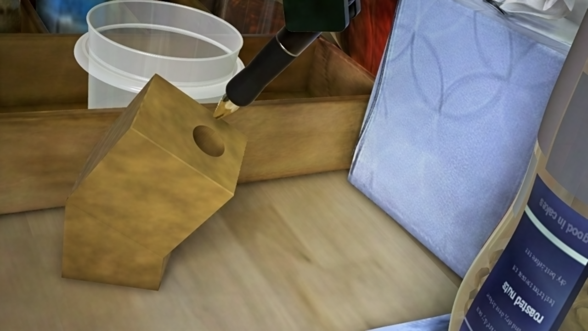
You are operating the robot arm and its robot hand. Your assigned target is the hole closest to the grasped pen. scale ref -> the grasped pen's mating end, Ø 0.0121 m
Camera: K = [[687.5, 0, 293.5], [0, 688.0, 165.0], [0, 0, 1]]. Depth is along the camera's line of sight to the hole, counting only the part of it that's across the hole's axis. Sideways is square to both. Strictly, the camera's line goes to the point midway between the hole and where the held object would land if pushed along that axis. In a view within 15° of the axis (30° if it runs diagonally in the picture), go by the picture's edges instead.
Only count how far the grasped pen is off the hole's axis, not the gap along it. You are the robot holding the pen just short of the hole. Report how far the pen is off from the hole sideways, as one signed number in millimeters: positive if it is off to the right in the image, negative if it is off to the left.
-4.9 mm
